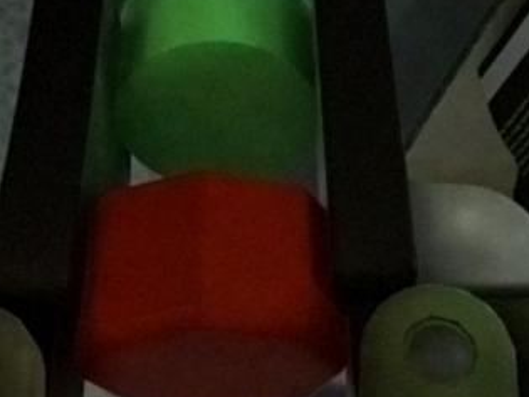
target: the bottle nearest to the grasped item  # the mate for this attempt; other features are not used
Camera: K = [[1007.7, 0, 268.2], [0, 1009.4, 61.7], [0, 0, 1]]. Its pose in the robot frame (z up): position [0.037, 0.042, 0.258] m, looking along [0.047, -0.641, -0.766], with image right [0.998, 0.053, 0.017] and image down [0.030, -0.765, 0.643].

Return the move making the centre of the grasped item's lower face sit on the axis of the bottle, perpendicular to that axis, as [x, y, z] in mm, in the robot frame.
[0.1, 0.2, 0.0]
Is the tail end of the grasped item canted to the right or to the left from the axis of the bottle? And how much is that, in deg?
Right, 1.2°
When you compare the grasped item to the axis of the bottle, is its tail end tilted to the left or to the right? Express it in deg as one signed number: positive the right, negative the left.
1.2
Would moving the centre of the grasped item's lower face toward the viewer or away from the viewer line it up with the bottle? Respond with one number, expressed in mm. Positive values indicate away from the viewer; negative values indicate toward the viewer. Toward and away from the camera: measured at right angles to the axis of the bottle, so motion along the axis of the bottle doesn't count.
-0.2
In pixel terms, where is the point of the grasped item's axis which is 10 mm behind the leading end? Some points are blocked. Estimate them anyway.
[212, 337]
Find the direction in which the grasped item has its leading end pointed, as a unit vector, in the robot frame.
[-0.02, 0.23, -0.97]
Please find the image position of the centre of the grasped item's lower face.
[213, 234]
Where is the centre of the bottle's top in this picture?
[217, 120]
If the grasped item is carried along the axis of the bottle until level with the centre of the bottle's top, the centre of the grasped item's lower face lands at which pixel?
[217, 121]
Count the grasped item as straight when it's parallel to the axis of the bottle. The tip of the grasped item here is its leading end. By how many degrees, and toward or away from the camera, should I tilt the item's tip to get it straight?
13.5 degrees, away from the camera.
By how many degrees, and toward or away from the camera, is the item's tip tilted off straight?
13.5 degrees, toward the camera.
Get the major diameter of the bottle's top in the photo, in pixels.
207 px
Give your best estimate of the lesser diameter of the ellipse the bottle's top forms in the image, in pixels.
151 px
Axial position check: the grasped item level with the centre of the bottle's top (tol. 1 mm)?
No
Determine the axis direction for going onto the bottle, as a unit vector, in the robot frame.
[0.00, 0.00, -1.00]
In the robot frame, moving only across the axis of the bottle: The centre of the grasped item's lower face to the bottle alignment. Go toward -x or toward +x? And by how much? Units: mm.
+x, 0.1 mm
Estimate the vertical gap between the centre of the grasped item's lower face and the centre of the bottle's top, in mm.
15.5 mm
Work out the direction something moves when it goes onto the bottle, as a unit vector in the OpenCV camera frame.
[-0.02, -0.64, 0.77]
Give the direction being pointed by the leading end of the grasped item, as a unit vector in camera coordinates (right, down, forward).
[-0.02, -0.80, 0.59]
